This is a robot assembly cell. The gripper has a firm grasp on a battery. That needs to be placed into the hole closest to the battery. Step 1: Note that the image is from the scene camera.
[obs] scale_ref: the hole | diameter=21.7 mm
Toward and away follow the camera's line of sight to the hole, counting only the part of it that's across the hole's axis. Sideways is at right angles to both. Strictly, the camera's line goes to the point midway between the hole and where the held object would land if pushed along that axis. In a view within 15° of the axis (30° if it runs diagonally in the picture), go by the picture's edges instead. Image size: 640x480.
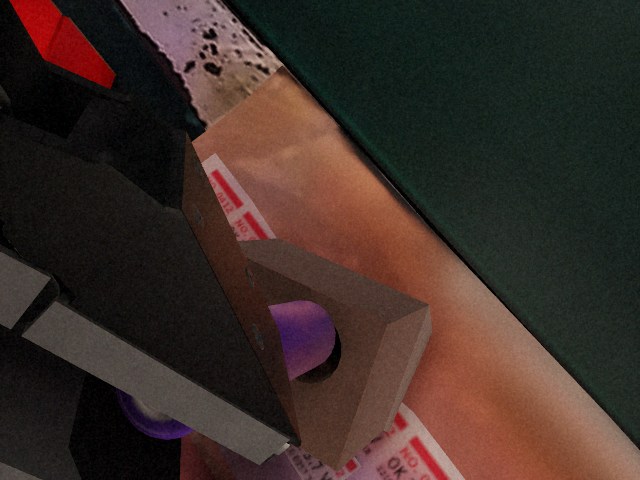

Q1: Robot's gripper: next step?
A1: Swing the battery's tail end 10° farther from the camera, pivoting on its leading end. Shift the battery 0.0031 m down in the image and 0.0061 m farther from the camera. Then push it straight in.
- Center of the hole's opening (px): (306, 345)
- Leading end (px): (304, 334)
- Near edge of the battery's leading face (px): (334, 321)
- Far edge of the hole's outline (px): (276, 357)
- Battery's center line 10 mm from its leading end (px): (290, 338)
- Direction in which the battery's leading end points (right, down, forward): [0.33, 0.04, 0.94]
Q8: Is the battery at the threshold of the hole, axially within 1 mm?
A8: No
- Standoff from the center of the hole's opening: 0.0087 m
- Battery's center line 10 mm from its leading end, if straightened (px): (284, 341)
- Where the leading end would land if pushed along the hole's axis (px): (319, 328)
